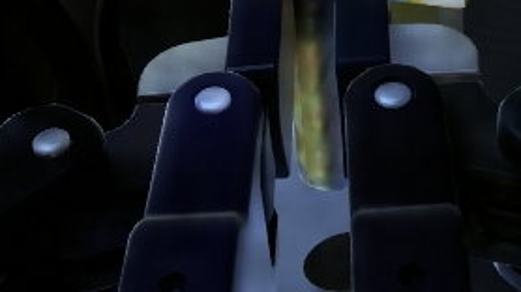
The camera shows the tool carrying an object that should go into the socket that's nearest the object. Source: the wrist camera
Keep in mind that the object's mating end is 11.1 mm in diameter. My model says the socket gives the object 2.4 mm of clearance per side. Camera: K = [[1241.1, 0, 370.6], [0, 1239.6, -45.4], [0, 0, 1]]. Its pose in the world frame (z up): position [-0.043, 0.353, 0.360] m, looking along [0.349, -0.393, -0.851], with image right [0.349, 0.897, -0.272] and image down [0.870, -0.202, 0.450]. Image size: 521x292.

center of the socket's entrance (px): [347, 260]
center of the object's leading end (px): [330, 173]
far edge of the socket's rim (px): [341, 233]
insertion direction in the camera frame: [0.17, 0.89, 0.42]
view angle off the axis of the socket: 52°
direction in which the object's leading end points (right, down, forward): [0.04, 0.86, 0.52]
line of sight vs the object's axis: 49°
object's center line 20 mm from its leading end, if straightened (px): [308, 75]
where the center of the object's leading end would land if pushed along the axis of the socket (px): [348, 250]
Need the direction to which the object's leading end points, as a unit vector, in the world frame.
[0.94, -0.34, -0.07]
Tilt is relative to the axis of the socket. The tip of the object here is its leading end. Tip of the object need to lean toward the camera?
Yes
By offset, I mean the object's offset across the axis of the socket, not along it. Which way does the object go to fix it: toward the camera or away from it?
Toward the camera, 2.7 mm.
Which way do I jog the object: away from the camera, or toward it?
toward
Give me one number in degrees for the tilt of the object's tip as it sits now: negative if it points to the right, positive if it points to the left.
+6°
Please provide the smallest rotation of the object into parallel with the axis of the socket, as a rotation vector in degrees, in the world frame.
[-1, -4, 9]
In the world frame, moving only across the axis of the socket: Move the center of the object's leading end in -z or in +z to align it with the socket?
+z
